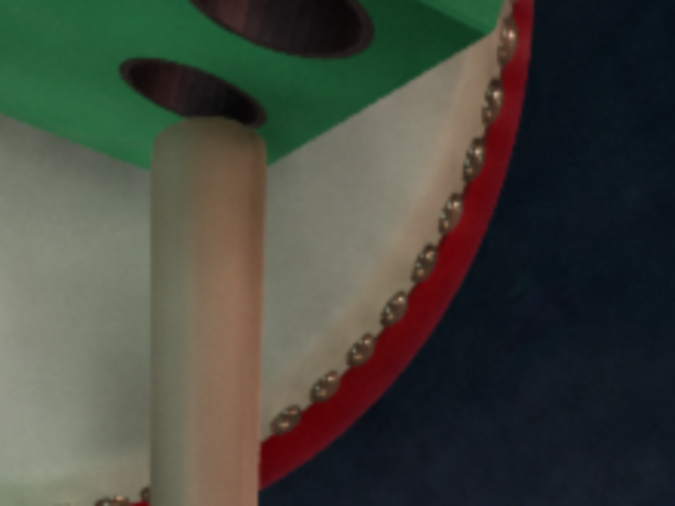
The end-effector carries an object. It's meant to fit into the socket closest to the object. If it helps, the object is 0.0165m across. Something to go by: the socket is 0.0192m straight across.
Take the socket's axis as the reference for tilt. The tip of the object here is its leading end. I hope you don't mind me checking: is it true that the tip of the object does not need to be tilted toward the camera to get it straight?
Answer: No
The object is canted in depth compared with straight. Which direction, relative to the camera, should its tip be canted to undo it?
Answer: Toward the camera
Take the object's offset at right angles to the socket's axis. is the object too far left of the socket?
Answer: no
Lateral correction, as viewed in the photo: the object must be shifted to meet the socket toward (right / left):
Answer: Left
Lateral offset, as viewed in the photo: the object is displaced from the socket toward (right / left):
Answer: Right
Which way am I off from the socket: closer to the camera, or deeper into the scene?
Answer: Closer to the camera.
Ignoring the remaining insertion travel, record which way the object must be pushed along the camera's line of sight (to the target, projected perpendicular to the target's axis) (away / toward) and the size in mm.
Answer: Away, 4 mm
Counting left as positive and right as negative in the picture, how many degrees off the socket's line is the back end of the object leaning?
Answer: -15°
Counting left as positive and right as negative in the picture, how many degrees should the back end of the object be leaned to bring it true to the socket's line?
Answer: 15°
